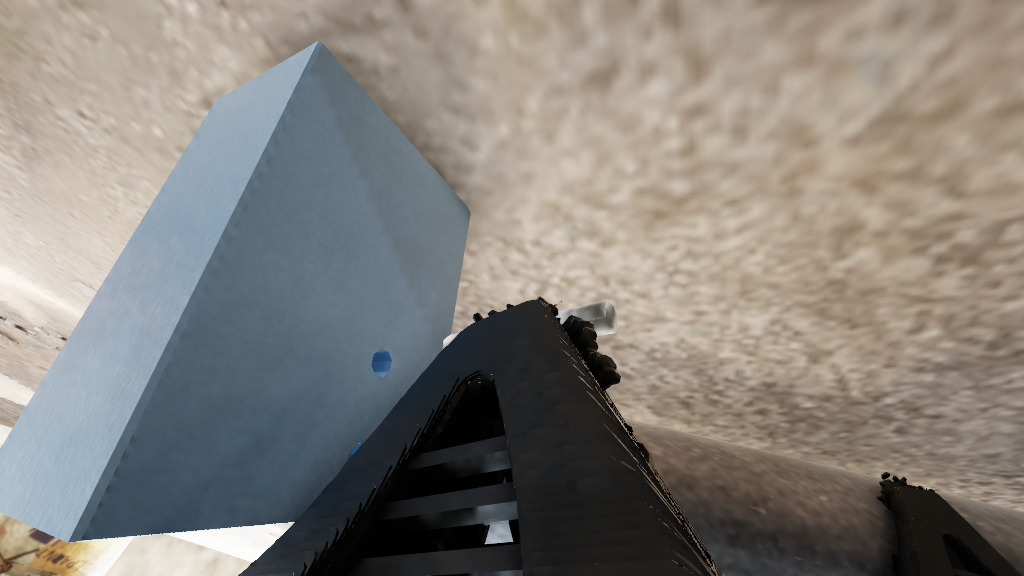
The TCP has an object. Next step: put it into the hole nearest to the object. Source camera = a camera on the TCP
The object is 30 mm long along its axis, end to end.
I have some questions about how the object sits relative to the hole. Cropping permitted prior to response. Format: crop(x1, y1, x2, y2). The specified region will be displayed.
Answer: crop(330, 310, 460, 440)
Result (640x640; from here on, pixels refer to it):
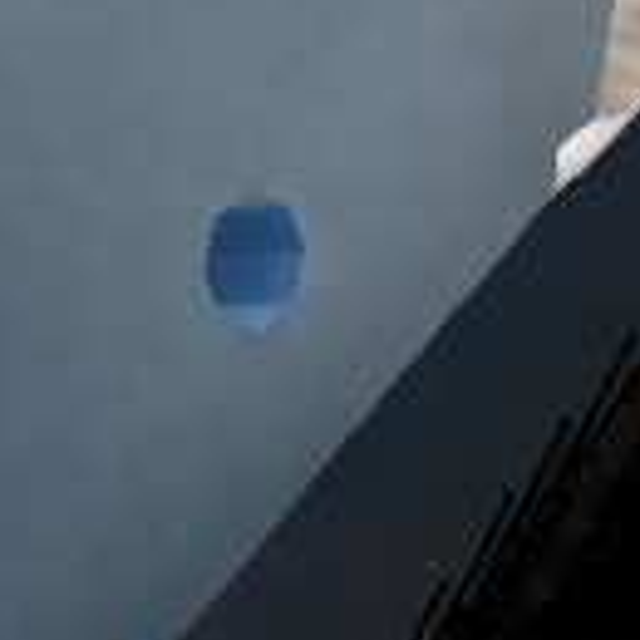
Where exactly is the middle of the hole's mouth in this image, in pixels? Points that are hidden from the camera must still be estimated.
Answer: (255, 260)
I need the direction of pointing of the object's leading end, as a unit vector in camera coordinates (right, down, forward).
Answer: [-0.84, 0.23, 0.49]
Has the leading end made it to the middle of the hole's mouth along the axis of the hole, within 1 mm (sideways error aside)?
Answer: no
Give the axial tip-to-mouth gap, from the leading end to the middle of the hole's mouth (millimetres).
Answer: 17
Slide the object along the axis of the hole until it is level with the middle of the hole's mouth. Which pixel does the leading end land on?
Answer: (243, 207)
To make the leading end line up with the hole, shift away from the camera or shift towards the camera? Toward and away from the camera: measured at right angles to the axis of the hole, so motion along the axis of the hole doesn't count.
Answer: away
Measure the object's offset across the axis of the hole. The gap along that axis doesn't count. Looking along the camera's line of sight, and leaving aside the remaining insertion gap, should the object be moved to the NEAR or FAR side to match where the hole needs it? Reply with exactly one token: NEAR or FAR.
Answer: FAR
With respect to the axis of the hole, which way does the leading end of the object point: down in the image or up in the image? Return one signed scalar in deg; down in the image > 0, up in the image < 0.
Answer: +6
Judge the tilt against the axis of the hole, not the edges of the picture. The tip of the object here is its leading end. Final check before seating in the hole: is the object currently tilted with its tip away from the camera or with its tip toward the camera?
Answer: It is tilted with its tip 6° away from the camera.
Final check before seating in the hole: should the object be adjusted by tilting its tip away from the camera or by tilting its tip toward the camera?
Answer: It should be adjusted by tilting its tip 6° toward the camera.
